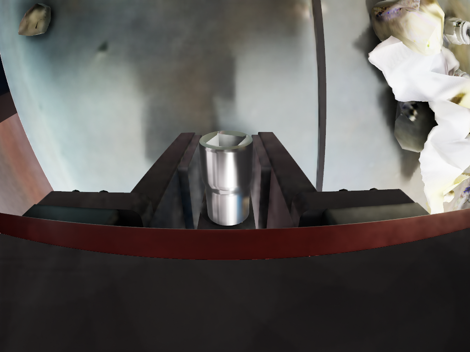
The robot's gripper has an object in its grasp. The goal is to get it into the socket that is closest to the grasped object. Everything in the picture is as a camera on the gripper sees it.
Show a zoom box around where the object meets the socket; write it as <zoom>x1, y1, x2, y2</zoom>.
<zoom>130, 130, 280, 280</zoom>
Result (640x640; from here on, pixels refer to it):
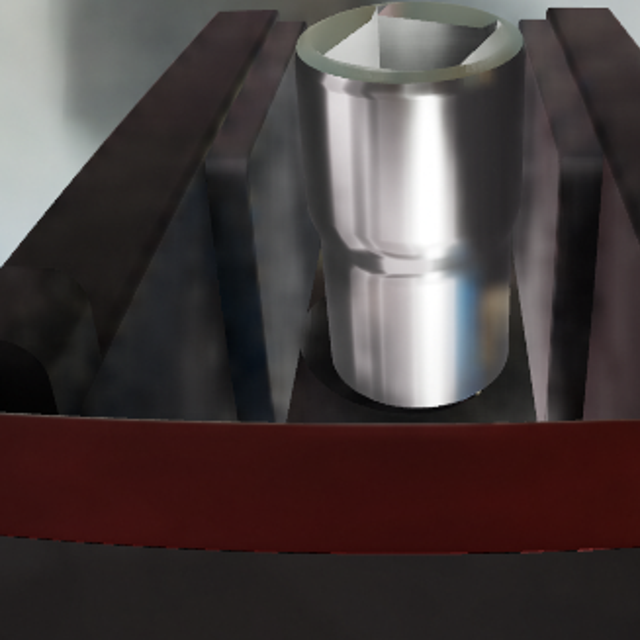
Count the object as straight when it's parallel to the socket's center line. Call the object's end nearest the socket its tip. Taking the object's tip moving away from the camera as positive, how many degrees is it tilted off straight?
-3°
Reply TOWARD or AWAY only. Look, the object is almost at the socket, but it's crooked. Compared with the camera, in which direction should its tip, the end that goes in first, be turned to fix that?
AWAY
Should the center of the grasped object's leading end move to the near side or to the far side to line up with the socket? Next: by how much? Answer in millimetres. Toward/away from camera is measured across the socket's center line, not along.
far side, 5.3 mm
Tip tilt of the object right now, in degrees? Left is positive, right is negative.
-8°
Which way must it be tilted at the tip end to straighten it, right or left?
left
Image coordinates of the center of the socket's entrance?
(400, 341)
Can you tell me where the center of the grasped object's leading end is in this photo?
(420, 354)
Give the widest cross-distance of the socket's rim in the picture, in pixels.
201 px
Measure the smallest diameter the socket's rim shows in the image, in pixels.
133 px
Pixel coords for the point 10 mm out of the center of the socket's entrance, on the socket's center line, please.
(409, 275)
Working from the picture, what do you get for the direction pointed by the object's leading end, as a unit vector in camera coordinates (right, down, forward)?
[0.01, 0.87, 0.49]
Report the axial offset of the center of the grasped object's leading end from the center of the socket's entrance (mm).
3.2 mm
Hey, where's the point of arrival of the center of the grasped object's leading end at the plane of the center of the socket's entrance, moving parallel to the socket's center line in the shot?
(417, 374)
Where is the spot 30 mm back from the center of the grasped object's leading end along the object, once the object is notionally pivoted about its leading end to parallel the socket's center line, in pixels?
(455, 121)
